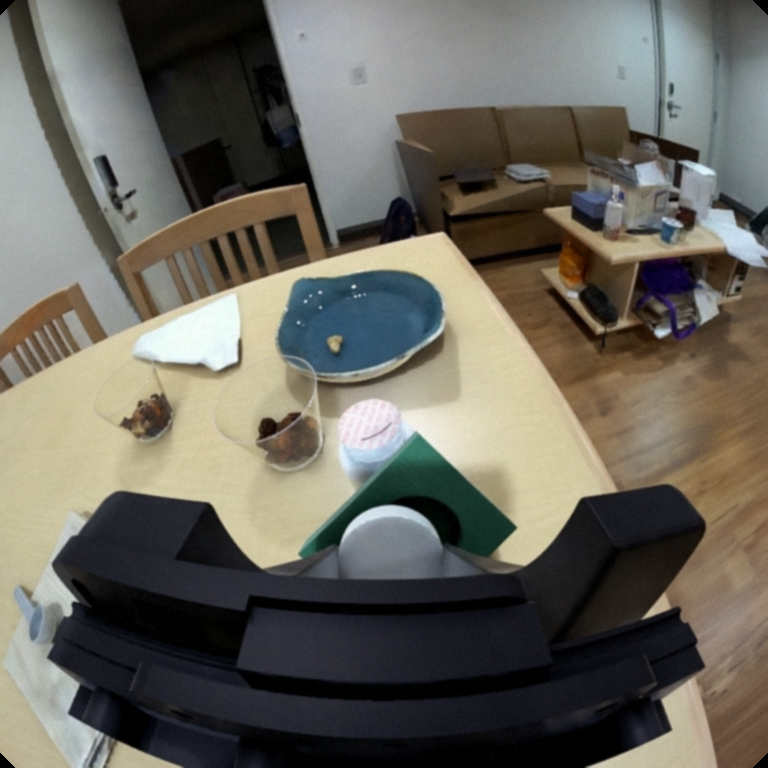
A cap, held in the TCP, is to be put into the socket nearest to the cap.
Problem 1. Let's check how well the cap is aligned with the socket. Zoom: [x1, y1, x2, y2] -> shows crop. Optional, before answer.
[220, 410, 480, 670]
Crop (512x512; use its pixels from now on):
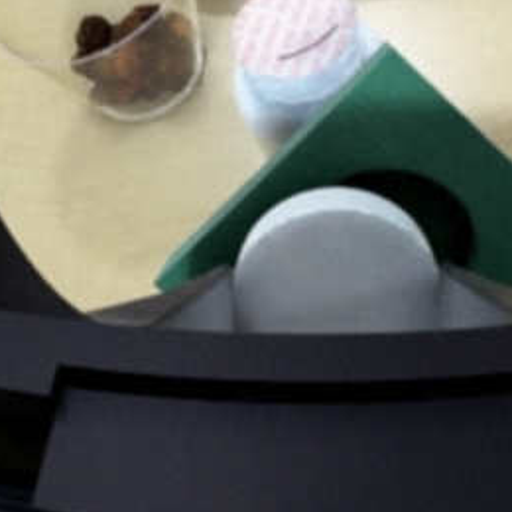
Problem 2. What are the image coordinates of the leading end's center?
[335, 280]
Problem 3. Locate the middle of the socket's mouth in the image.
[383, 259]
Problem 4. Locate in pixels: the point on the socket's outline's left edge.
[287, 265]
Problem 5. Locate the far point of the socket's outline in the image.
[388, 342]
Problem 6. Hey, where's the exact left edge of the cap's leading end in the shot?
[237, 285]
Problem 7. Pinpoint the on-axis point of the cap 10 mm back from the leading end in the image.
[336, 296]
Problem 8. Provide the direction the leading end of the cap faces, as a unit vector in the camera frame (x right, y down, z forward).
[0.00, 0.09, 1.00]
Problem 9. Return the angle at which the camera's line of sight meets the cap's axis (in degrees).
21
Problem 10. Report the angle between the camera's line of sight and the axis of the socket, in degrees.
23
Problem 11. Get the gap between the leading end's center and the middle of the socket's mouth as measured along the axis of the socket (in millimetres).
11
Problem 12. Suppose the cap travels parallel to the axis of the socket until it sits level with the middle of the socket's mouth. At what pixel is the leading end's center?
[336, 261]
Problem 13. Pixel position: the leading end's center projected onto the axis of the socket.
[386, 278]
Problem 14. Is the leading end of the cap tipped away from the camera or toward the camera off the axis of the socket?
away
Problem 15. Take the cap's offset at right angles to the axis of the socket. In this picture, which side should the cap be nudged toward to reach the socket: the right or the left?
It should be nudged toward the right.
